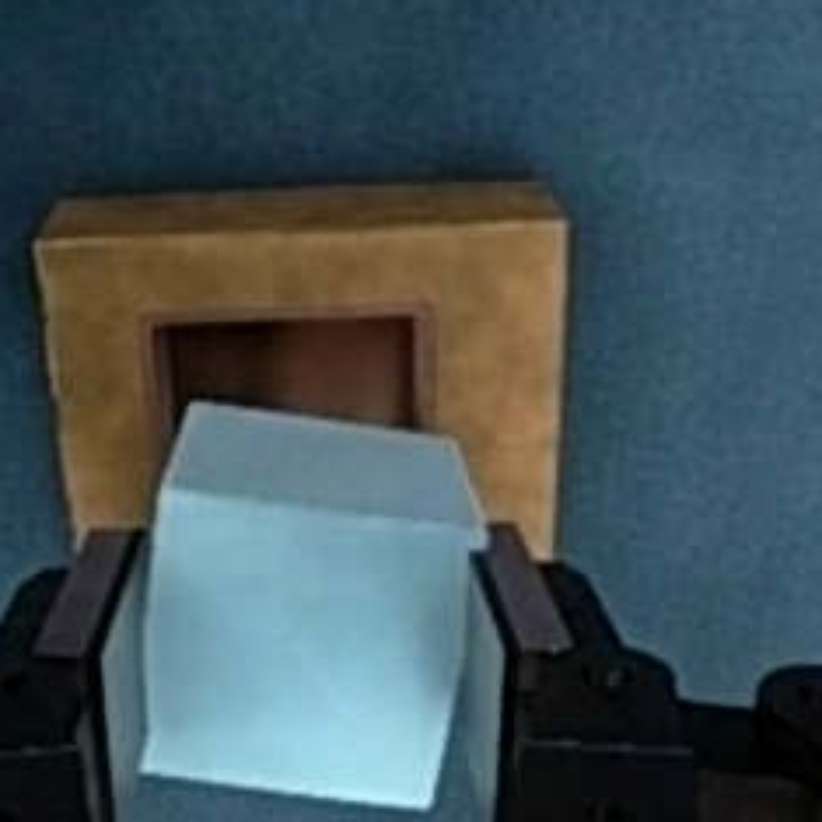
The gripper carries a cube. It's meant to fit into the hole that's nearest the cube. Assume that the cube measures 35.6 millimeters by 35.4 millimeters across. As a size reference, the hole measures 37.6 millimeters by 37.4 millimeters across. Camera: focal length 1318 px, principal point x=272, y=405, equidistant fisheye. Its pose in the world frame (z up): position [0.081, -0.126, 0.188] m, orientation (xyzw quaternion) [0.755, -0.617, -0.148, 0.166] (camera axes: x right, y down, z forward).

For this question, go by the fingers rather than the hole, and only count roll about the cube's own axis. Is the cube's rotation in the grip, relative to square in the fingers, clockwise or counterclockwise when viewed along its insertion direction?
Clockwise
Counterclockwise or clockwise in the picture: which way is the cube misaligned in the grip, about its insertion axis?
clockwise
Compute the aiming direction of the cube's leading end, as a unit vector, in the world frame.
[-0.18, -0.05, -0.98]
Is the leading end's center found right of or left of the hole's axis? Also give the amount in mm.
Right, 1.8 mm
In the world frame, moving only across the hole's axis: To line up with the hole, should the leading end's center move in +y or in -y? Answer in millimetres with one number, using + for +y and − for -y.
3.4
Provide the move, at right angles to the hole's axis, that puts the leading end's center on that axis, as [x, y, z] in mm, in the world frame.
[7.6, 3.4, 0.0]
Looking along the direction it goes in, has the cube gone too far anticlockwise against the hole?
No
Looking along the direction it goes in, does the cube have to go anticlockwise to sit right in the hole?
Yes
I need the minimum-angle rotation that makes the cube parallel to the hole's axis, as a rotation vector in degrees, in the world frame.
[3, -10, 0]
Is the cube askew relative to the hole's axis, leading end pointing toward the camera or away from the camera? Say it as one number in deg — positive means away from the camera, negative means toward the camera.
11
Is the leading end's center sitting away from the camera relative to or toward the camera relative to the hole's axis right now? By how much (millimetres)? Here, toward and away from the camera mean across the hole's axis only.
Away, 8.1 mm
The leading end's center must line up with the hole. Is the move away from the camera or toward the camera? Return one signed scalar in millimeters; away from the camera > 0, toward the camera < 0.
-8.1
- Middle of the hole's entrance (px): x=292, y=440
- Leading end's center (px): x=304, y=542
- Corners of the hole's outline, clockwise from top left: x=150, y=324, x=423, y=314, x=423, y=546, x=172, y=554
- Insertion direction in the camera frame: [0.02, -0.43, 0.90]
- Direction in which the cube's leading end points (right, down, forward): [0.03, -0.26, 0.97]
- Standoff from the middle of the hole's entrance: 14.6 mm
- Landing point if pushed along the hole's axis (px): x=304, y=489
